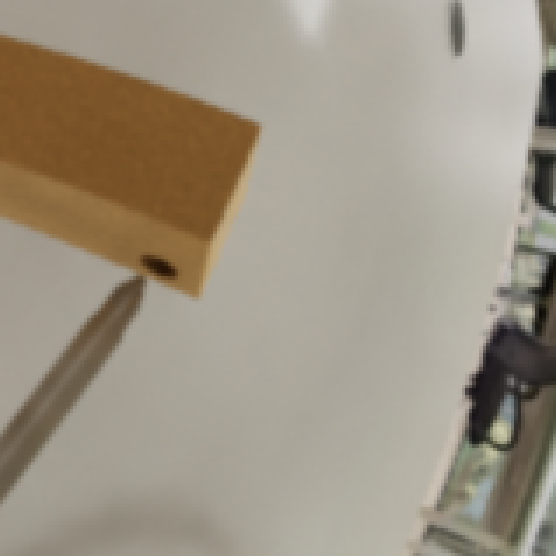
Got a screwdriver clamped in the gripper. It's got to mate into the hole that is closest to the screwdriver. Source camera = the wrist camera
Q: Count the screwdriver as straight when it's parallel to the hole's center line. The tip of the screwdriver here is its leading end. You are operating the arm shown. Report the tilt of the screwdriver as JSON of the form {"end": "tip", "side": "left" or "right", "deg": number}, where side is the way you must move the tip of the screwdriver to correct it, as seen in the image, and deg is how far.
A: {"end": "tip", "side": "left", "deg": 9}

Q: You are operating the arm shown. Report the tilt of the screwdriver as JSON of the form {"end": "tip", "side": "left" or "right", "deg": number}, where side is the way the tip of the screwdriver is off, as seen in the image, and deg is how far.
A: {"end": "tip", "side": "right", "deg": 9}

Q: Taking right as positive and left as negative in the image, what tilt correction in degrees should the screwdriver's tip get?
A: -9°

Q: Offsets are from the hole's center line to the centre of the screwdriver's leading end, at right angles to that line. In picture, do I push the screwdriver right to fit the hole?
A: Yes

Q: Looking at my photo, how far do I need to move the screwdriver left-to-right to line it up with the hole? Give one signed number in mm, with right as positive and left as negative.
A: +1.7 mm

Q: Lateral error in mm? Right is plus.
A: -1.7 mm

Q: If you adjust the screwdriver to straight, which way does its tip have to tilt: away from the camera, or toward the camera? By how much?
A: Toward the camera, 11 degrees

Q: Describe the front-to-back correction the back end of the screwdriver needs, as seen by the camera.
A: Leaning away from the camera
